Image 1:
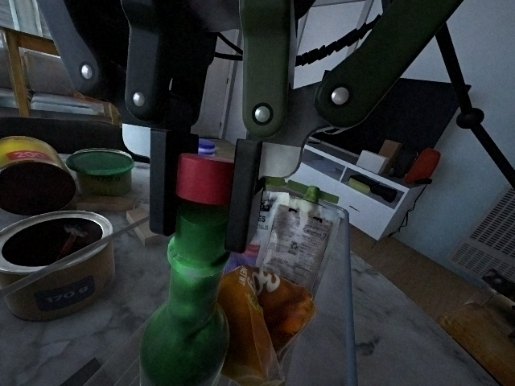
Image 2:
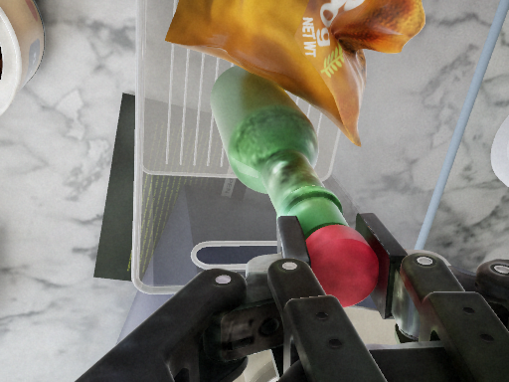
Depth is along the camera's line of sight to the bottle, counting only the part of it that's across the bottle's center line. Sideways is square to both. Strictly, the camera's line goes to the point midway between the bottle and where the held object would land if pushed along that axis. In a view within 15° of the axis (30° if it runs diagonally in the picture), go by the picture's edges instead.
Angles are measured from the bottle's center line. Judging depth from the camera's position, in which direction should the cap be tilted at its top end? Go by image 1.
Toward the camera's position
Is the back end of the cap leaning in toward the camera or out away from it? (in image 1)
away
